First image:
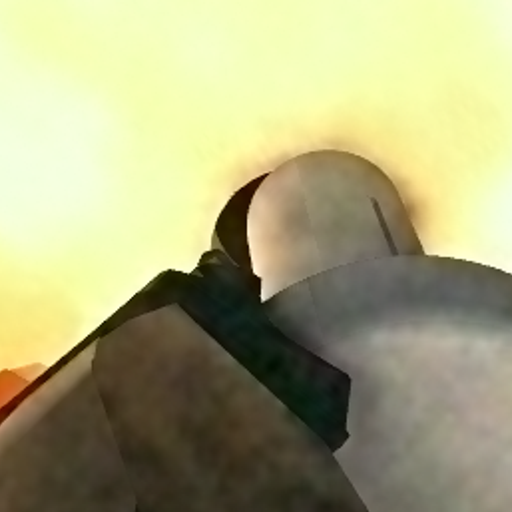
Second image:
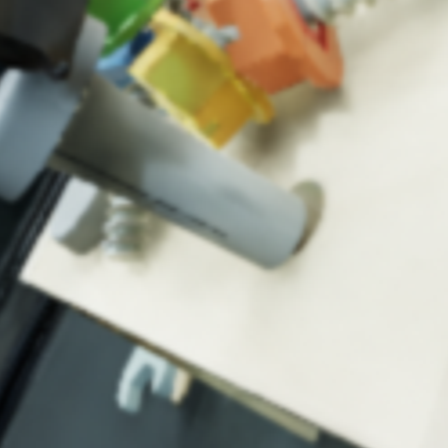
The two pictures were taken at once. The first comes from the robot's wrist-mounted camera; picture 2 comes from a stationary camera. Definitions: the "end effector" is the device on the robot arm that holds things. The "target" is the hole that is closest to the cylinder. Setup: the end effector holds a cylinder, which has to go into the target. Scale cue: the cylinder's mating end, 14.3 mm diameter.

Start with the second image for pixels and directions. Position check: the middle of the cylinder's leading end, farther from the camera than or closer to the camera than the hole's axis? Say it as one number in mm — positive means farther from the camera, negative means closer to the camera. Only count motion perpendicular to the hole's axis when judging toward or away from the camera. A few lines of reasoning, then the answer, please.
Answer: The second image: leading end at [282, 233], hole at [292, 219]
The first image: leading end at [325, 223], hole at [300, 253]
Let g be the gap along the axis, d the offset away from the second image's camera, and s the offset downward in the second image
s ≈ 3.1 mm
In the second image it looks 0.1 mm out along the axis: 0.87 g + 0.5 d - 0.01 s = 0.1
In the first image it looks -2.4 mm out along the axis: 0.37 g + 0.91 d - 0.22 s = -2.4
Solving: g = 1.6 mm, d = -2.5 mm
Answer: -2.5
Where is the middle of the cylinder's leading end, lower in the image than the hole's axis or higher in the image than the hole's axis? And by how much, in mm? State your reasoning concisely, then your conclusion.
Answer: Leading end at [282, 233], hole at [292, 219]
Gap along the axis ≈ 1.7 mm
Pushed straight in, it lands at [289, 238]
Its miss has a component of 17.6 px down in the image
Scale that way ≈ 5.66 px/mm
Offset = 17.6 / 5.66 = 3.1 mm
Answer: lower, 3.1 mm
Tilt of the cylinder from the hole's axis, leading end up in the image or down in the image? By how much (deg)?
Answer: up, 3 degrees
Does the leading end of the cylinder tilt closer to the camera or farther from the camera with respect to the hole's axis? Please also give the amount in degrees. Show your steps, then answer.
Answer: If it were straight, the cylinder would be seen about 60° from end-on
It's seen about 63° from end-on
Its rear end leans 63 - 60 = 3° farther from the camera, so its leading end points closer to the camera
Answer: closer, 3 degrees
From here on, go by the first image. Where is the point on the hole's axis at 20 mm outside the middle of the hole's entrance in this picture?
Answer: [308, 343]
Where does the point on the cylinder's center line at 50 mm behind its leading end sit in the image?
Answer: [410, 506]
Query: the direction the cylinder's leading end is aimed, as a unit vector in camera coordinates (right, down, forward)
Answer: [-0.18, -0.49, 0.85]
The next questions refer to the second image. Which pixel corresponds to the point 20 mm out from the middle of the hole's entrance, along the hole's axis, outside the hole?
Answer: [203, 163]
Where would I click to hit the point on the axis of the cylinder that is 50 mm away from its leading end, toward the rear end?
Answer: [32, 98]
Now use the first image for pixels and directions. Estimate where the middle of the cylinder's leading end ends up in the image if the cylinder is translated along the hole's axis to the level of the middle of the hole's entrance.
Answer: [324, 216]
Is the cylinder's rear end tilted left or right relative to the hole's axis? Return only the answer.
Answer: right
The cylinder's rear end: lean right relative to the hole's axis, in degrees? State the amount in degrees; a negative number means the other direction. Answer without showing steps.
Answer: +4
